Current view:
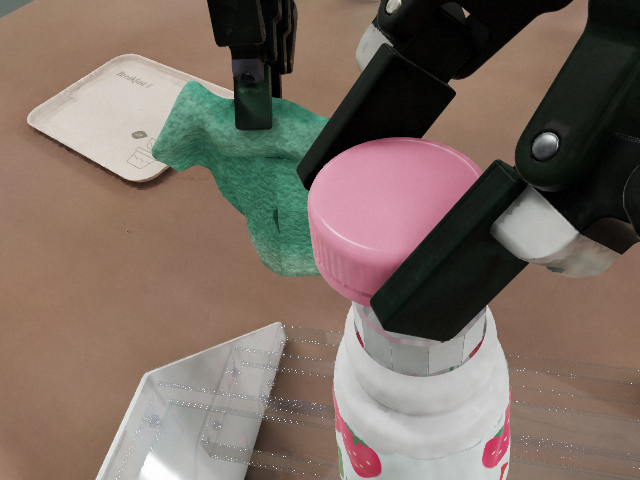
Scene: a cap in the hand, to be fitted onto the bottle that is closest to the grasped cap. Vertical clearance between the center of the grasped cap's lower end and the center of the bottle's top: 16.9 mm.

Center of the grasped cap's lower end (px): (398, 241)
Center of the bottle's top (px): (418, 287)
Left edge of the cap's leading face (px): (313, 241)
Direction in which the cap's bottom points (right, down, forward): [0.09, 0.68, 0.73]
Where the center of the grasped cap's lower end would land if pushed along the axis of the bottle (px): (400, 284)
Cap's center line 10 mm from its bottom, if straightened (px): (397, 211)
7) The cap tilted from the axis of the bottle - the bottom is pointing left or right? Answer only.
Left
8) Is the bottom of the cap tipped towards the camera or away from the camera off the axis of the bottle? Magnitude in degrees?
1° towards
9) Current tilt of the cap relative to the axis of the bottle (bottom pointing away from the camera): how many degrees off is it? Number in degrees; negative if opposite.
-1
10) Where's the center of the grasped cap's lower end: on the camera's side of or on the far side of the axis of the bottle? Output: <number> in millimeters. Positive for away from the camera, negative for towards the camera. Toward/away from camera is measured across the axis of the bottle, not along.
1.0
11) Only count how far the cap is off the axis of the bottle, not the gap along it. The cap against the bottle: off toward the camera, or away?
away
